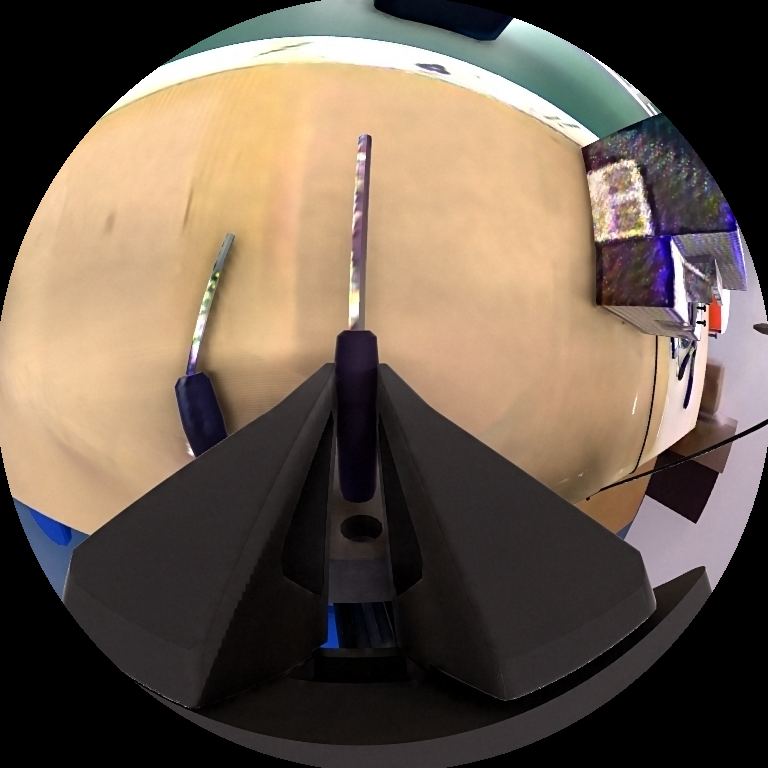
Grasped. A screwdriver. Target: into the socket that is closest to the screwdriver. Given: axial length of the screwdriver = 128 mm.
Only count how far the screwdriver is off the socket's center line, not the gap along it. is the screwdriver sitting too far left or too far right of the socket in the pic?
too far left
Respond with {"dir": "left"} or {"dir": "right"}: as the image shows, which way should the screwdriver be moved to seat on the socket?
{"dir": "right"}
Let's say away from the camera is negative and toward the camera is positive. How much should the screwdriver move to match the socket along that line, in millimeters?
+4.5 mm
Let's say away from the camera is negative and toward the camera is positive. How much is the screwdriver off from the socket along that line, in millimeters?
-4.5 mm
